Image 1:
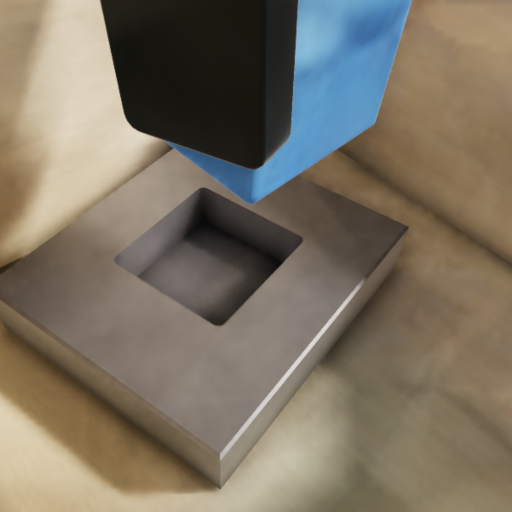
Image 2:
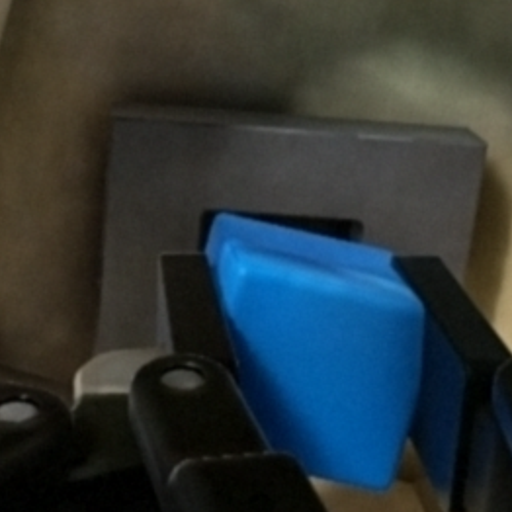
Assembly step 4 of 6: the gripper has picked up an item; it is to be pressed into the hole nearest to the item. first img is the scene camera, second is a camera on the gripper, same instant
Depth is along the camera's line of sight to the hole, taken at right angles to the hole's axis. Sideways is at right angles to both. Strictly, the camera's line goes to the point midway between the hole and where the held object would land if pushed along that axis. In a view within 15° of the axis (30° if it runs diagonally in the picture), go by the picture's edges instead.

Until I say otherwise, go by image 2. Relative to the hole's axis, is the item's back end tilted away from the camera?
no

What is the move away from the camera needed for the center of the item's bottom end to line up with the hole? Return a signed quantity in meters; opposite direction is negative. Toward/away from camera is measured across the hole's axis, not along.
0.0079

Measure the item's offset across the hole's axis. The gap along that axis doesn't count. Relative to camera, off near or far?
Near

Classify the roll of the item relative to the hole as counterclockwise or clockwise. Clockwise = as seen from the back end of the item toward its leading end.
clockwise

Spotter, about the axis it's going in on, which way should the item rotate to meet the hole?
Counterclockwise

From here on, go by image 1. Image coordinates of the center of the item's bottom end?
[254, 123]

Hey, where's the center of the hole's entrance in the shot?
[210, 249]

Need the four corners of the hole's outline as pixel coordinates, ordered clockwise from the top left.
[110, 260], [202, 185], [305, 238], [219, 328]

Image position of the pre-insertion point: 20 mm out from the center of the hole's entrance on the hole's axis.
[208, 170]

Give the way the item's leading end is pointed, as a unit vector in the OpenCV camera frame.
[-0.03, 0.55, 0.83]

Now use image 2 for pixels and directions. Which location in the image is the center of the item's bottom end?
[282, 312]

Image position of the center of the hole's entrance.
[274, 286]

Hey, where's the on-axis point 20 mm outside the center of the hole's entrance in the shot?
[289, 328]

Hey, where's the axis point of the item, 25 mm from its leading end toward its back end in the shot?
[311, 372]

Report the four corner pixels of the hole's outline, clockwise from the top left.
[201, 208], [364, 220], [344, 362], [187, 351]

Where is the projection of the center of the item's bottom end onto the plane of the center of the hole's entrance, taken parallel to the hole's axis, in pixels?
[260, 249]

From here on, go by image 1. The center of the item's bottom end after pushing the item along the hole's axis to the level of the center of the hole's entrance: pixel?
[247, 255]
